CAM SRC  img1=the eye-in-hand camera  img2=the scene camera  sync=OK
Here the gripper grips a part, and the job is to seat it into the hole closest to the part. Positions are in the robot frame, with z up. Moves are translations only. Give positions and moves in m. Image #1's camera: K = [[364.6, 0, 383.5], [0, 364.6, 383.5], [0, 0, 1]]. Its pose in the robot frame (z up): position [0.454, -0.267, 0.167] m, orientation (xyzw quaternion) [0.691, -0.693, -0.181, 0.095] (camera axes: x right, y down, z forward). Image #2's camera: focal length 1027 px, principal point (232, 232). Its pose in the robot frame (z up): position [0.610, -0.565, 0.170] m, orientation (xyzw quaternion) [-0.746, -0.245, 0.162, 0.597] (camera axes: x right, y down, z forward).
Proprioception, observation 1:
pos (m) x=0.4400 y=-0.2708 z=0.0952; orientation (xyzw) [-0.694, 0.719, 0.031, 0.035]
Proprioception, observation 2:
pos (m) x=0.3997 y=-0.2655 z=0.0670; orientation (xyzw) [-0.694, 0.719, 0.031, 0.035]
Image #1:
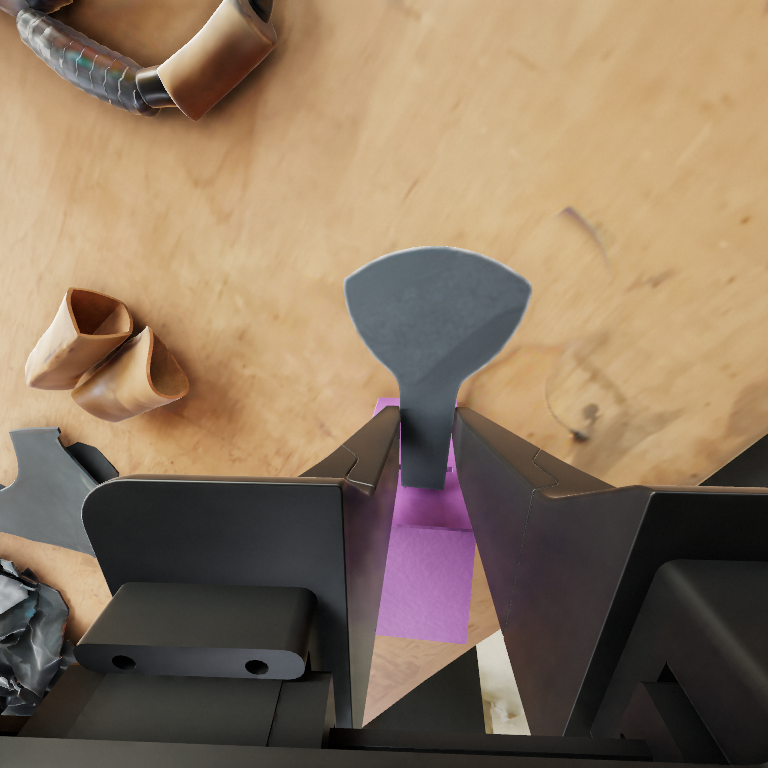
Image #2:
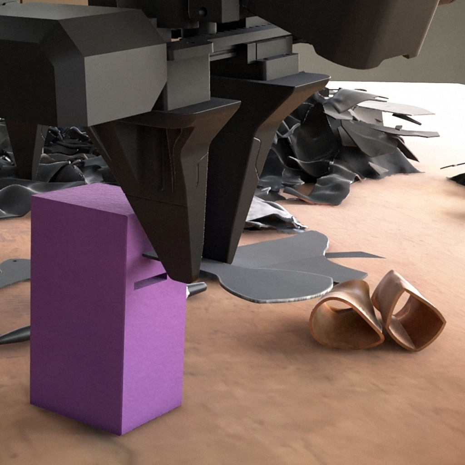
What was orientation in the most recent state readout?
[-0.694, 0.719, 0.031, 0.035]
